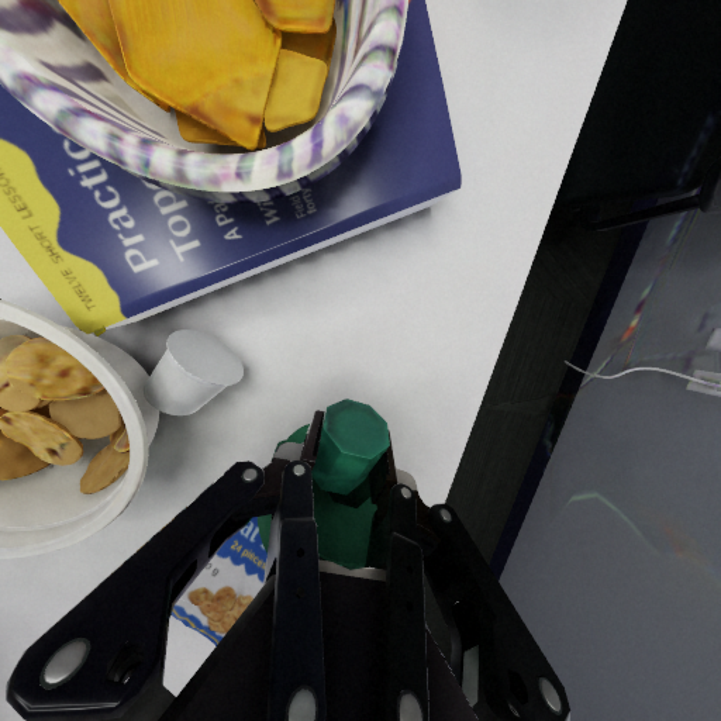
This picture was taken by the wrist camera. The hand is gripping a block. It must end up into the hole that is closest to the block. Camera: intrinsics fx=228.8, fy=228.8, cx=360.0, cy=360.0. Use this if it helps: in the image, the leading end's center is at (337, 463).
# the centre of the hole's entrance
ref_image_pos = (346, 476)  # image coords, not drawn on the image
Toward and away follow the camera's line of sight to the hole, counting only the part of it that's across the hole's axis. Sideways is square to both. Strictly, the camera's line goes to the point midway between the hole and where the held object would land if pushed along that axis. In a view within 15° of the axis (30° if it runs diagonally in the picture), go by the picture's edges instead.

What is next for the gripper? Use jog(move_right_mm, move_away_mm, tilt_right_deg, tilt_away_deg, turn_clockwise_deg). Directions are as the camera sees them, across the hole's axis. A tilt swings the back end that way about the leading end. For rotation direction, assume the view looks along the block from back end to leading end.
jog(9.9, 6.6, 5, 8, 0)
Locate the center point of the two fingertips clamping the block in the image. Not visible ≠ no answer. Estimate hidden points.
(348, 429)
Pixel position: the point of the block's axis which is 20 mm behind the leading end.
(346, 444)
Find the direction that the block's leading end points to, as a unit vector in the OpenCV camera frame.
[-0.34, 0.78, 0.53]
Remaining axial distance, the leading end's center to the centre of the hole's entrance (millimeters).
10.4 mm
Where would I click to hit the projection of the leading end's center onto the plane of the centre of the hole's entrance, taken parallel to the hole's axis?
(330, 472)
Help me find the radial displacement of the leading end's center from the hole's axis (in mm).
11.9
